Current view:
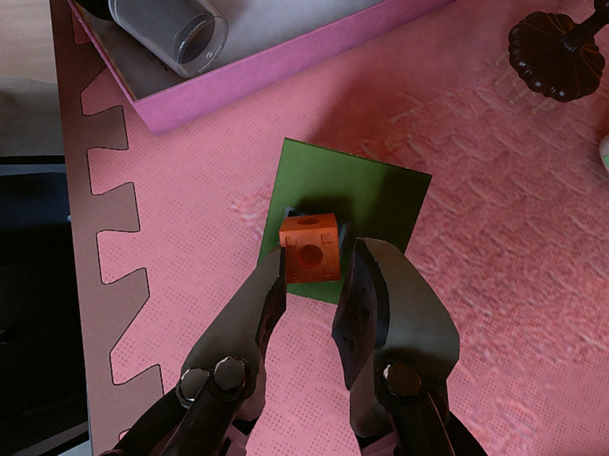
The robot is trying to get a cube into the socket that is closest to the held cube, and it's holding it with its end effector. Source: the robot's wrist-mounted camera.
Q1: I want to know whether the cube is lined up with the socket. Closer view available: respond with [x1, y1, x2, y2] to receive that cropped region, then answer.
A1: [240, 150, 400, 310]
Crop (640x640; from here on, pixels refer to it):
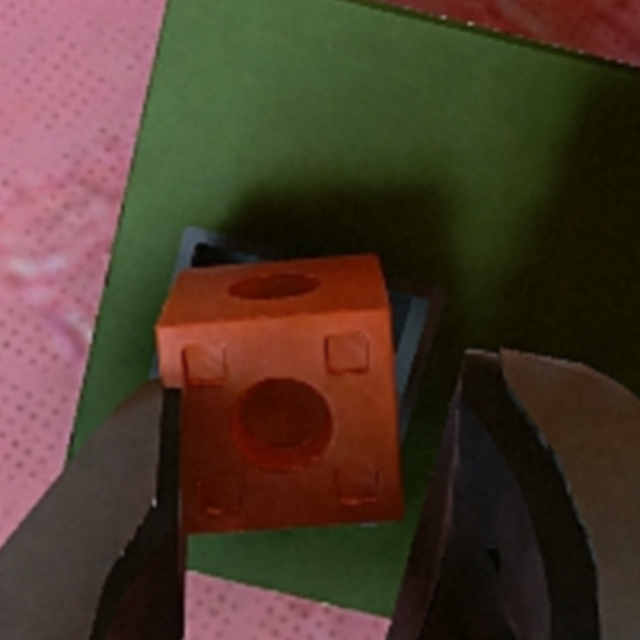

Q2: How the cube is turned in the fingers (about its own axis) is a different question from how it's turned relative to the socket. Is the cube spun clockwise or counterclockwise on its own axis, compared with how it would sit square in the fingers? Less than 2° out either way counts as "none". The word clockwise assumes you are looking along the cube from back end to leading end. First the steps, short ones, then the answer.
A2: Across its leading end, its midline runs from [188, 362] to [384, 347]
Square in the fingers, that would run from [187, 349] to [384, 360]
So it's rolled about 8° counterclockwise
=> Counterclockwise

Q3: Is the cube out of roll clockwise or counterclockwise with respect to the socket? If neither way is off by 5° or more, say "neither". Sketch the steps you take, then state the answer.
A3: Across its leading end, its midline runs from [188, 362] to [384, 347]
Matched to the socket, that would run from [190, 331] to [380, 377]
So it's rolled about 19° counterclockwise
=> Counterclockwise

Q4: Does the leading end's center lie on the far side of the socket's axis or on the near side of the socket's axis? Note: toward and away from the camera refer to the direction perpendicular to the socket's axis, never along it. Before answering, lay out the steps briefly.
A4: Leading end at [285, 354], socket at [283, 381]
Gap along the axis ≈ 0.7 mm
Pushed straight in, it lands at [285, 352]
Its miss has a component of 28.7 px to the near side
Scale that way ≈ 9.29 px/mm
Offset = 28.7 / 9.29 = 3.1 mm
=> Near side

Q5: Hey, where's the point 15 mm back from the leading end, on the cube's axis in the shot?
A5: [283, 406]

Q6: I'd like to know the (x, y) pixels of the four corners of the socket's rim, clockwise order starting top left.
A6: [195, 241], [431, 299], [367, 513], [143, 459]

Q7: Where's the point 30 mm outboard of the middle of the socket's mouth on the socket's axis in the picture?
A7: [277, 502]

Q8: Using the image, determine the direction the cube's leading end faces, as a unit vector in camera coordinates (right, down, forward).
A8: [0.04, -0.27, 0.96]

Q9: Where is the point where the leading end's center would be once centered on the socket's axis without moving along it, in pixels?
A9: [283, 383]

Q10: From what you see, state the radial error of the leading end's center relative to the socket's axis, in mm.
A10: 3.1 mm
